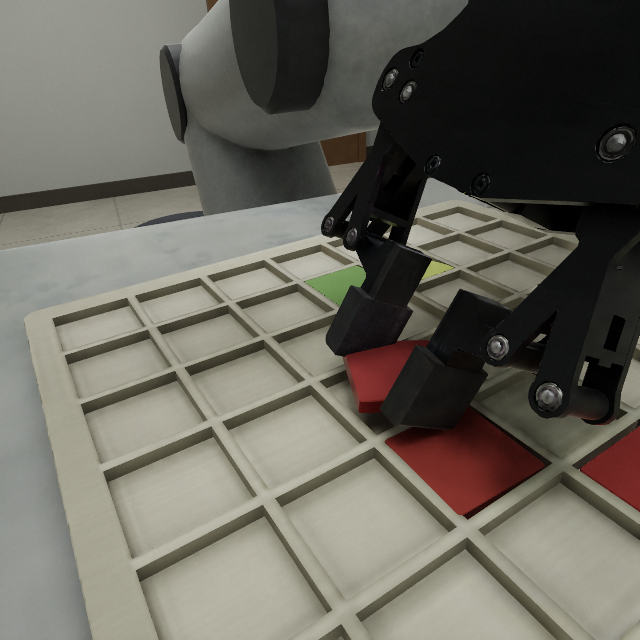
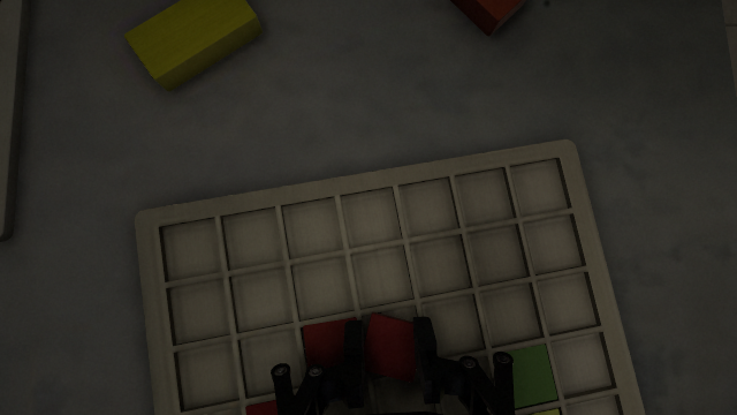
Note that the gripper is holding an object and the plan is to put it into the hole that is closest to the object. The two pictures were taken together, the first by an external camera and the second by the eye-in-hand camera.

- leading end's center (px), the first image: (395,378)
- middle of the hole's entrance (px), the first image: (385,388)
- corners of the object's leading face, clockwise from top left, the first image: (341,353), (426,350), (458,408), (358,413)
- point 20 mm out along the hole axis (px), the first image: (387,325)
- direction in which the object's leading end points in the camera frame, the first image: [-0.05, 0.86, 0.51]
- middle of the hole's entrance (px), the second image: (393,338)
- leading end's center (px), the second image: (391,345)
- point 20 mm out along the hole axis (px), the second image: (399,349)
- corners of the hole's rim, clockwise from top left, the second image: (361,315), (415,304), (427,361), (371,373)
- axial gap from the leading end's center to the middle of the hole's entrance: 3.4 mm
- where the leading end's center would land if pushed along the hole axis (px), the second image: (391,343)
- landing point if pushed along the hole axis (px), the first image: (395,388)
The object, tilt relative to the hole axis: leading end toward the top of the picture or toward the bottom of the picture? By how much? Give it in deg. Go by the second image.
up, 5°
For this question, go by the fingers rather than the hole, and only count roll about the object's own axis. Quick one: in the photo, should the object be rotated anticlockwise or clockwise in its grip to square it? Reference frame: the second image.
It should be rotated anticlockwise in its grip.
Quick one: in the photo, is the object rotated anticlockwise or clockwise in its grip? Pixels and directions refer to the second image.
It's rotated clockwise in its grip.
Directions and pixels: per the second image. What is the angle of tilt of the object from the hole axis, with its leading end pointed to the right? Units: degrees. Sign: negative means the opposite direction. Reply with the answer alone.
3
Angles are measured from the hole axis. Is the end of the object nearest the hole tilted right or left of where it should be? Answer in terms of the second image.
right
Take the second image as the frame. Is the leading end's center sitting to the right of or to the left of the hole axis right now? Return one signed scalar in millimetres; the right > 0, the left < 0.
-1.4
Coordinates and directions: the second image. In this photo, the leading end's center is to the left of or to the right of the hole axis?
left
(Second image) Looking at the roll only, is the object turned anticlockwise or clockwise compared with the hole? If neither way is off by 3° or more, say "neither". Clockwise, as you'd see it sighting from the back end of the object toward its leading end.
clockwise
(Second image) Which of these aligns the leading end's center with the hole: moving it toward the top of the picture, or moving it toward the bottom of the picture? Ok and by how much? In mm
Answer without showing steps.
up, 2.3 mm
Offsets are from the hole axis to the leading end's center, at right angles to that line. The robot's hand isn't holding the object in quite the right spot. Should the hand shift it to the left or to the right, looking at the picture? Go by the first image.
It should shift it to the left.
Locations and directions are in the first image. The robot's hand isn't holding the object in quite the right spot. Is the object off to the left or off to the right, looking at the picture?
It's off to the right.
